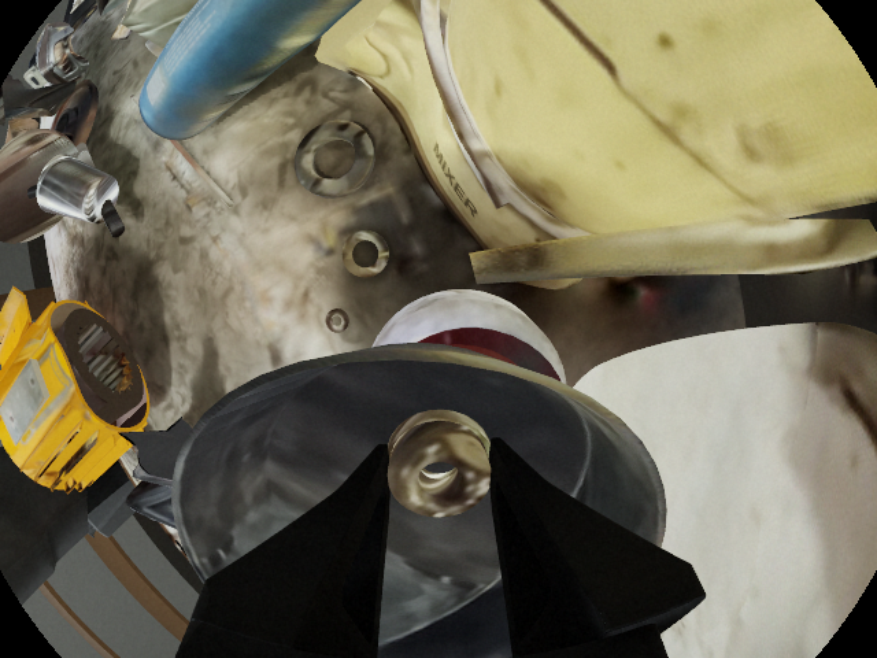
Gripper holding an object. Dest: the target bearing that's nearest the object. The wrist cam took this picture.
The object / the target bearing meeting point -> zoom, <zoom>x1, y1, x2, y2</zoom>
<zoom>330, 370, 520, 560</zoom>
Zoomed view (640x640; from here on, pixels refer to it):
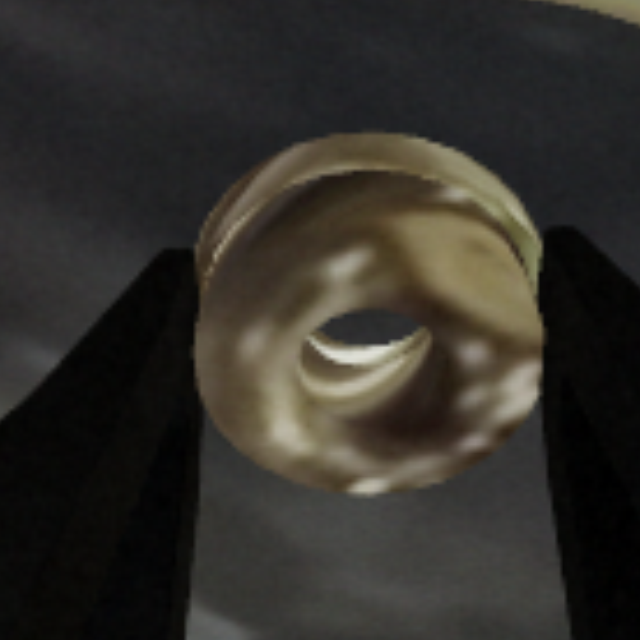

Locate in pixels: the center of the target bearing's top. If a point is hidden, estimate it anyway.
(370, 339)

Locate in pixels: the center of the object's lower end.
(368, 312)

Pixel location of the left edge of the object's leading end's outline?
(203, 314)

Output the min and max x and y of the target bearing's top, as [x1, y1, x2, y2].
[180, 172, 558, 479]

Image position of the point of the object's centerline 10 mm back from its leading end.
(370, 368)

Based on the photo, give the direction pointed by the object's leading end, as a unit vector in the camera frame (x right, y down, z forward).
[-0.02, -0.19, 0.98]

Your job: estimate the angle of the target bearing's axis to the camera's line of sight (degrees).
34 degrees

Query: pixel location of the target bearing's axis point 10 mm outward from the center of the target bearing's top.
(371, 394)

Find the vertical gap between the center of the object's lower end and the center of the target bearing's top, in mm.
0.5 mm

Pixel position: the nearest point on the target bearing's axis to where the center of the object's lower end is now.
(370, 341)

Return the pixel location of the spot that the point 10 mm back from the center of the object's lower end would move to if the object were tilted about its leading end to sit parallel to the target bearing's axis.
(369, 367)

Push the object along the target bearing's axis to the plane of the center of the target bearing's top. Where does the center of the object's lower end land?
(367, 310)

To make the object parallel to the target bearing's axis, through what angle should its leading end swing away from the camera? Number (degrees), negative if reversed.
1

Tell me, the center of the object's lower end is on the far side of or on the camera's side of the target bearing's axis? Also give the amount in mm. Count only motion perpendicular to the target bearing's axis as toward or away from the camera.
camera's side, 3.7 mm

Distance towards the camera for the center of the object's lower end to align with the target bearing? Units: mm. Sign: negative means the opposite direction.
-3.7
